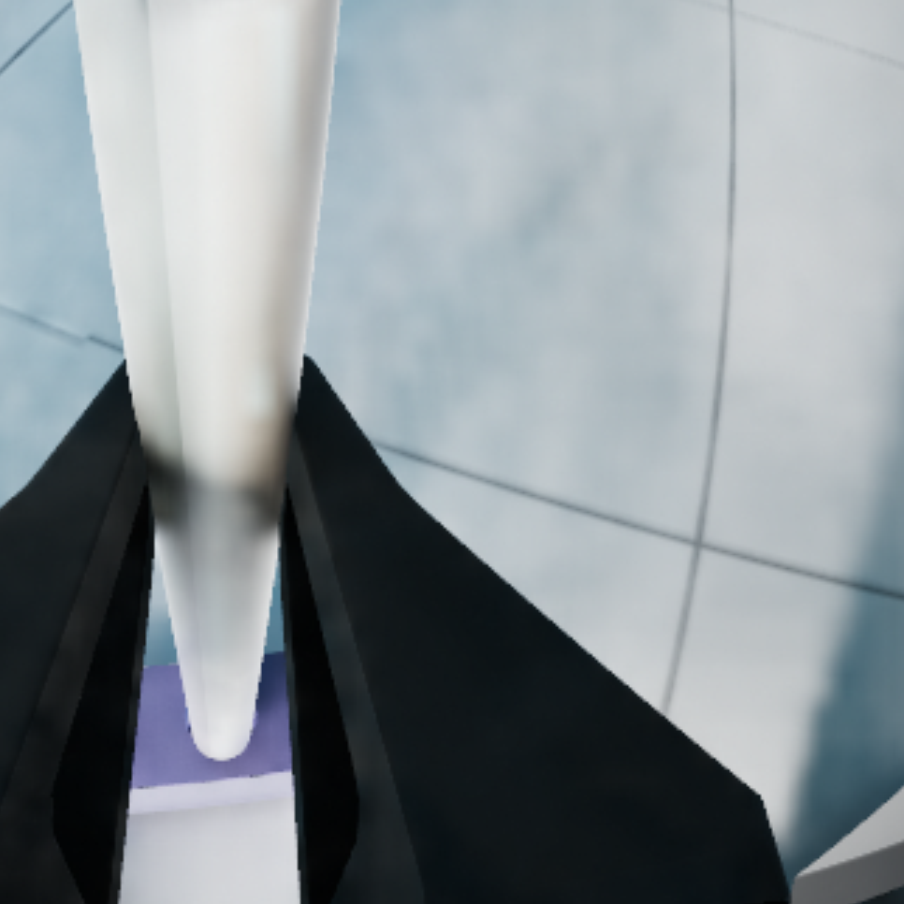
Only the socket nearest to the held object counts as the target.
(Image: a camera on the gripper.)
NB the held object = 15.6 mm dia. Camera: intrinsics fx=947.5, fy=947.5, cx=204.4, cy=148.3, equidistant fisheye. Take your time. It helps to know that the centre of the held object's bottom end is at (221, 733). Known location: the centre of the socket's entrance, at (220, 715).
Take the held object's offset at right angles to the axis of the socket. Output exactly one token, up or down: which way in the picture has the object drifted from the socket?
down

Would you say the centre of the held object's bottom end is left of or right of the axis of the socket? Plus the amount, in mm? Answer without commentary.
Right, 0.2 mm

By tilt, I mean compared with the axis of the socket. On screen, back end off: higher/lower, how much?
Lower, 4°

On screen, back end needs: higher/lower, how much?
Higher, 4°

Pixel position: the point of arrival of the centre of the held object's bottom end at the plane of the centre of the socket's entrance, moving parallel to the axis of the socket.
(221, 733)

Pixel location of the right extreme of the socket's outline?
(256, 715)

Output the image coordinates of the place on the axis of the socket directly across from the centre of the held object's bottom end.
(220, 715)

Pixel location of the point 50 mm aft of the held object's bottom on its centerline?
(221, 698)

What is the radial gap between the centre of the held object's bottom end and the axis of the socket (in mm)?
5.4 mm
